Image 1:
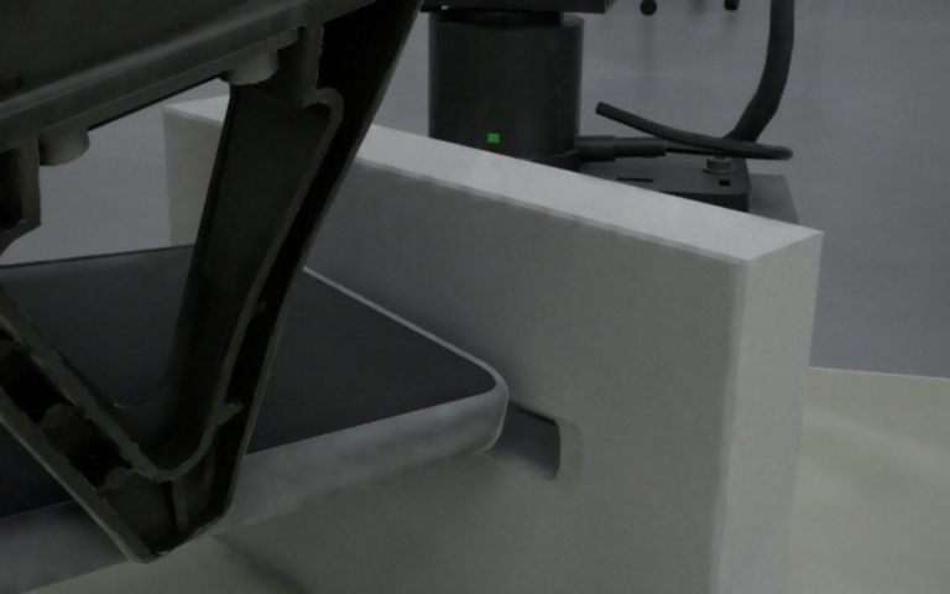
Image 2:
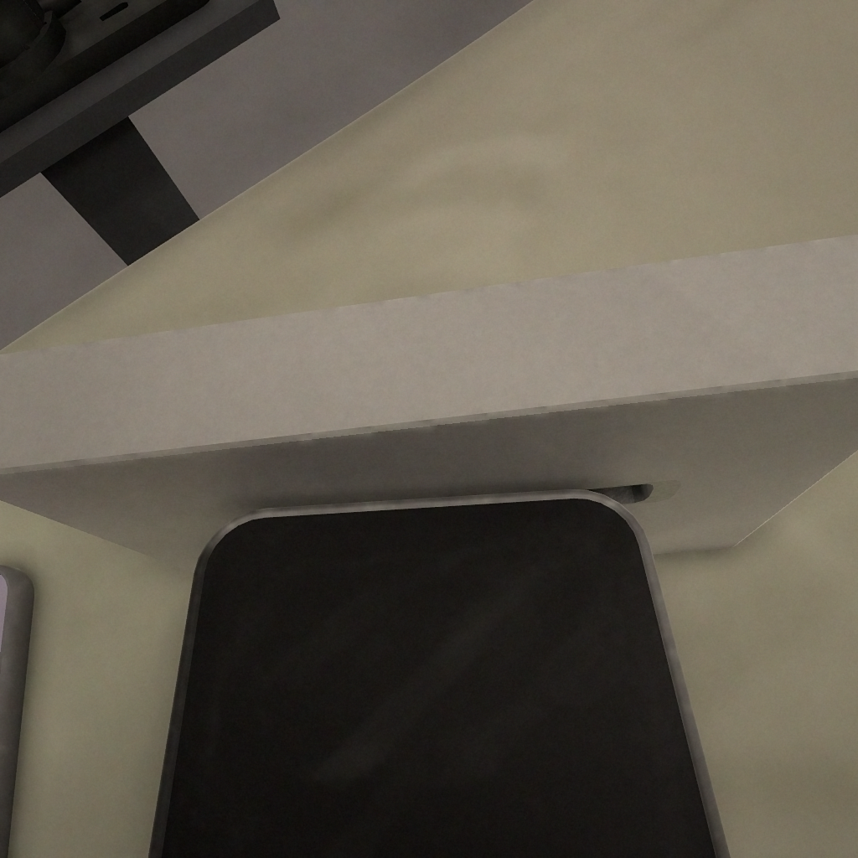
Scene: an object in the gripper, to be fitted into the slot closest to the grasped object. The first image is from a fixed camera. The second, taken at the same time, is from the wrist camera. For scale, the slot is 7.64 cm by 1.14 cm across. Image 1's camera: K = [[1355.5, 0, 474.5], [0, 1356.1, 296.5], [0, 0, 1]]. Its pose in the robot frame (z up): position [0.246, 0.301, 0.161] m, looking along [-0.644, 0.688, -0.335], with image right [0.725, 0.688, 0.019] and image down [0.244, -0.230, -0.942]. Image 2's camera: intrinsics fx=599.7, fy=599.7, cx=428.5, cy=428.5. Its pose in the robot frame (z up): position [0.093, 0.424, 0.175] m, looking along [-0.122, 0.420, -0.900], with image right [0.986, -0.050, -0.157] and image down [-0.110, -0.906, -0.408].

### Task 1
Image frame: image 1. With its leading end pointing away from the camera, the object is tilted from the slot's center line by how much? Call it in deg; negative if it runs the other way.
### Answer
4

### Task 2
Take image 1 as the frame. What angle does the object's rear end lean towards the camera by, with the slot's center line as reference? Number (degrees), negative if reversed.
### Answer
4

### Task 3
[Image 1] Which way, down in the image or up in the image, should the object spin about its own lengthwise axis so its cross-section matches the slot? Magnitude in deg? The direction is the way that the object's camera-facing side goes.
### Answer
up, 7°

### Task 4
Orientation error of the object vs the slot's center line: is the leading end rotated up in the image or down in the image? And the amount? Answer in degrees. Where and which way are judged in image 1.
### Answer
down, 6°

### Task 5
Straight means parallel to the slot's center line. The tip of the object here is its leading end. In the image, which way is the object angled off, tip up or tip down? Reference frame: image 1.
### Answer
Tip down

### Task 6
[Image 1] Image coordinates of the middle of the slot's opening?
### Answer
(400, 387)

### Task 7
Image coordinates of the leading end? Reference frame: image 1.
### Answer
(378, 330)

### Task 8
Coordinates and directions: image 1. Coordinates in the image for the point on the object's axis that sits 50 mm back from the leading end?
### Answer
(144, 374)

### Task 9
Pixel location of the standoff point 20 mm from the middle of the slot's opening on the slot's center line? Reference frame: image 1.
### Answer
(315, 419)

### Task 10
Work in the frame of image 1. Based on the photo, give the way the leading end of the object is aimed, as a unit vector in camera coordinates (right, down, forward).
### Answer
[0.67, -0.12, 0.74]

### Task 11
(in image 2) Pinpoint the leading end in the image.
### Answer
(419, 505)

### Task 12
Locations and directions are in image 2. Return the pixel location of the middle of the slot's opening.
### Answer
(449, 511)

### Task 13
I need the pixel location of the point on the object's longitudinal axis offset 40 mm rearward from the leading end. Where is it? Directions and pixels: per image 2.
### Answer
(431, 759)

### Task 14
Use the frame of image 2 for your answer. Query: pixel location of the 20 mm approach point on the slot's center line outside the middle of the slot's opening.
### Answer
(456, 618)

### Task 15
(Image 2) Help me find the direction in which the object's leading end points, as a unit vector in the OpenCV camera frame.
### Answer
[-0.05, -0.85, 0.53]

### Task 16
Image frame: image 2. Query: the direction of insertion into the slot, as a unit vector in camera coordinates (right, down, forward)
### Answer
[-0.05, -0.91, 0.42]

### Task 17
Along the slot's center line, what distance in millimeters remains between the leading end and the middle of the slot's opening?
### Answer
1.6 mm

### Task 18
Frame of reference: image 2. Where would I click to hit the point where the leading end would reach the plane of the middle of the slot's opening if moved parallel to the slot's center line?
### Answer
(419, 497)

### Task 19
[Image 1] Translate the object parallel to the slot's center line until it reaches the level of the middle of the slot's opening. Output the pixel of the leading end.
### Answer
(384, 328)

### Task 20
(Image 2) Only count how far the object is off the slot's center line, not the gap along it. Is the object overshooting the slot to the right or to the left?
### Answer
left

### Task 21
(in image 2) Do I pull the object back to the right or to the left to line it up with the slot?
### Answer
right
